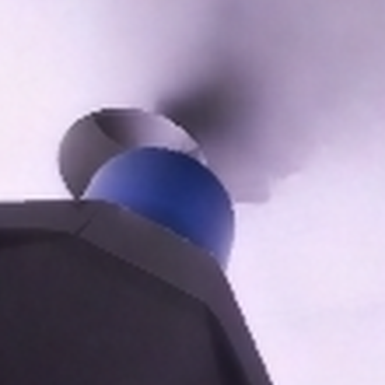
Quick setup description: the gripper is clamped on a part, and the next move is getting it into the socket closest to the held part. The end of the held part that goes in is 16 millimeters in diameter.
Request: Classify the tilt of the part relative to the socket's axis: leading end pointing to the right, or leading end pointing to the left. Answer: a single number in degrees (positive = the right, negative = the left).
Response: 4

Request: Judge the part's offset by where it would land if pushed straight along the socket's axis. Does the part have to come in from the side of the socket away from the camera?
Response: No

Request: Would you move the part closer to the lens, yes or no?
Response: No

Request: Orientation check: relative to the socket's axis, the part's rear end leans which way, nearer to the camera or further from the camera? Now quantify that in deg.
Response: 16° nearer

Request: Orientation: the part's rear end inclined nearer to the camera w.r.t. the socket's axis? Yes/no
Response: yes

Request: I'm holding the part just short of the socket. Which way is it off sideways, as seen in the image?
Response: Right.

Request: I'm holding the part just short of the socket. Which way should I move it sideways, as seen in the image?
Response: Left.

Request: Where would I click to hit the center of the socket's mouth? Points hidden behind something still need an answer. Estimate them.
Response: (131, 171)

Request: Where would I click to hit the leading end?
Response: (159, 217)

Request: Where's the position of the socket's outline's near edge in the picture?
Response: (146, 112)

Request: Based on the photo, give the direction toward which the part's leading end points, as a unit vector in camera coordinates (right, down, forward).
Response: [0.24, -0.18, 0.95]

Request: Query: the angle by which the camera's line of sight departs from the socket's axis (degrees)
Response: 41

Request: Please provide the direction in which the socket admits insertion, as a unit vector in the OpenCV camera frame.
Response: [0.22, -0.45, 0.87]

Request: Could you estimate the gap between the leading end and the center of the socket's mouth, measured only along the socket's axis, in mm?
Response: 7.6

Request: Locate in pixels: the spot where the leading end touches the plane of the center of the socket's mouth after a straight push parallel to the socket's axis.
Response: (170, 171)
